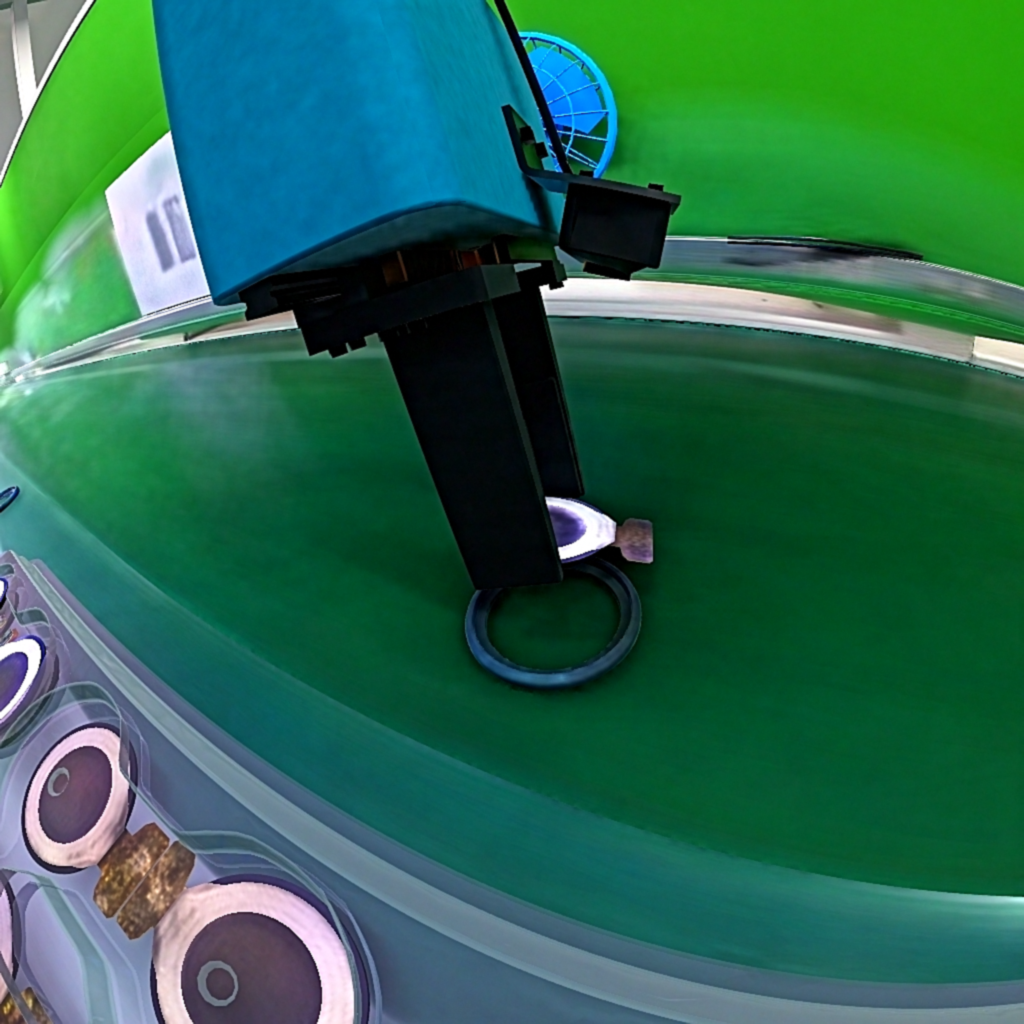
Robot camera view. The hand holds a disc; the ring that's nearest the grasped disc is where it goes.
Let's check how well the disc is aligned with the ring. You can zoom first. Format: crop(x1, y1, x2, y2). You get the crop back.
crop(430, 400, 750, 720)
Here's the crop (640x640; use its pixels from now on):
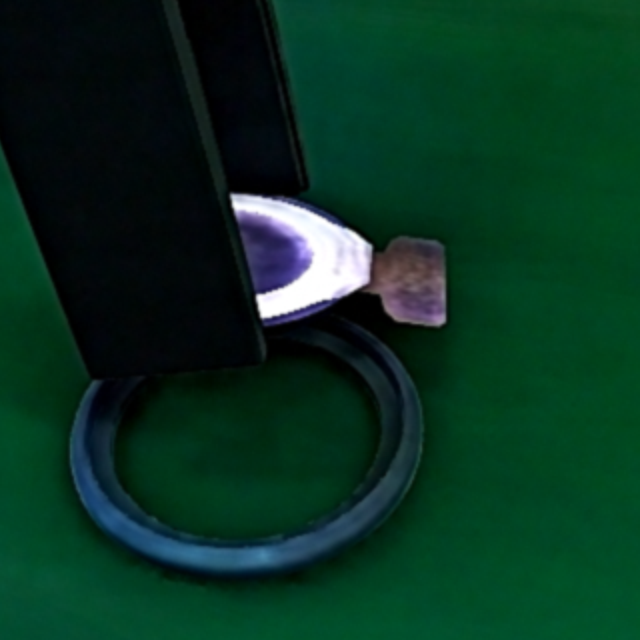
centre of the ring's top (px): x=243, y=415
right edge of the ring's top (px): x=418, y=390
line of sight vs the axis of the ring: 43°
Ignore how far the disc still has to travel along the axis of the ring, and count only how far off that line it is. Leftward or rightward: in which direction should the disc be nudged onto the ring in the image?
Leftward
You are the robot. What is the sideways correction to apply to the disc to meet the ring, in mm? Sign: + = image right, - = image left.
-6 mm
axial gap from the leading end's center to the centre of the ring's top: 7 mm
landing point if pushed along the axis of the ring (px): x=267, y=307
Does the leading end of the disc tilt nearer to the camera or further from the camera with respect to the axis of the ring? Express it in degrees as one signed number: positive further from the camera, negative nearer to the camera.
-10
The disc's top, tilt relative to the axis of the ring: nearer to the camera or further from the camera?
further
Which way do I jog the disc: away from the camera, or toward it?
toward
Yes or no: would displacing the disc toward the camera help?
Yes
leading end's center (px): x=263, y=270
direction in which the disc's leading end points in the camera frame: [0.02, 0.89, 0.45]
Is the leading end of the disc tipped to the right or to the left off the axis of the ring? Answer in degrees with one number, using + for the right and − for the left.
-8
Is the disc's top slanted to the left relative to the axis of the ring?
no
